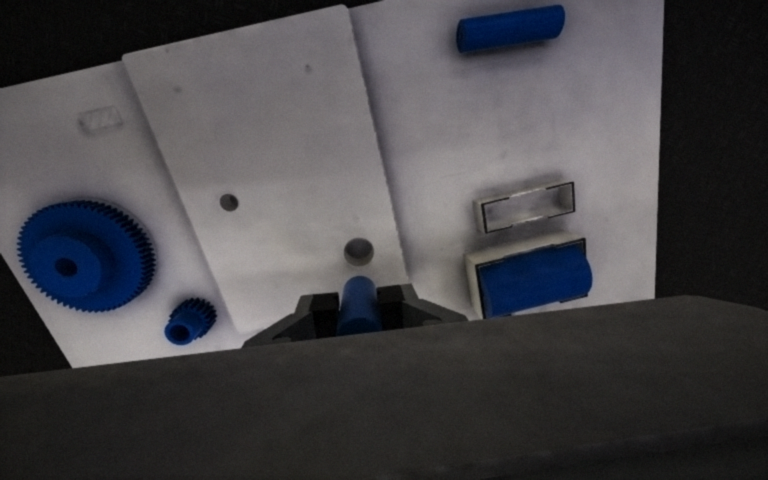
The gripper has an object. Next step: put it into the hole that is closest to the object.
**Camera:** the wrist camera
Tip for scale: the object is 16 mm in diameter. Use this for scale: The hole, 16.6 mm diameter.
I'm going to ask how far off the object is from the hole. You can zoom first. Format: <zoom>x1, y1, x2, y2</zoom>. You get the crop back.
<zoom>270, 220, 440, 390</zoom>
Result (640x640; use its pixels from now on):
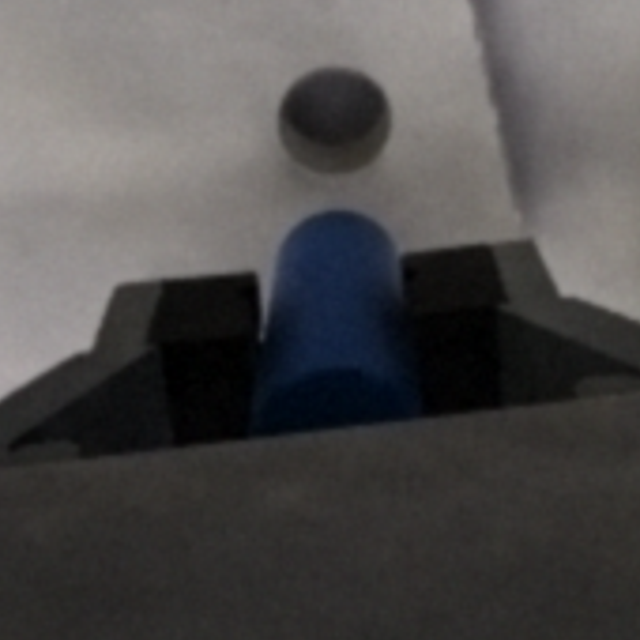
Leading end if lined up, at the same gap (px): [336, 197]
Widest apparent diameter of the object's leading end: 125 px
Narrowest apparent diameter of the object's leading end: 119 px
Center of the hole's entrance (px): [334, 122]
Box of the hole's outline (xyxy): [278, 68, 390, 174]
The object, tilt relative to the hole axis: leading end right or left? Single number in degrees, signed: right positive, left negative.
0.6
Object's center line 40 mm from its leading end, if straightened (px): [342, 452]
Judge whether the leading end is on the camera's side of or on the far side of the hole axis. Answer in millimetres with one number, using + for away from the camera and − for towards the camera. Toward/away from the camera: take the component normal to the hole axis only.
10.0
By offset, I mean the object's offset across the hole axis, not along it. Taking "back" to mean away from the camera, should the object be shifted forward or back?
forward
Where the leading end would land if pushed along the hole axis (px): [335, 184]
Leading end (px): [337, 269]
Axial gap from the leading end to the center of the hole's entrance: 29.9 mm
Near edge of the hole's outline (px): [333, 68]
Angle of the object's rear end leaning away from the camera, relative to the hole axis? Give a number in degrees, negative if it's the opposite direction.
-6.2
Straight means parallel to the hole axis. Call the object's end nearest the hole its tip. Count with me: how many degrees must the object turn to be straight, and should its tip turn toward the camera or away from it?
6.2 degrees, toward the camera.
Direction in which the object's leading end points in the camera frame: [-0.07, -0.17, 0.98]
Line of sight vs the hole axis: 18.3°
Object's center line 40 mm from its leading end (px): [337, 411]
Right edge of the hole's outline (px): [390, 120]
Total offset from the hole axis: 10.0 mm
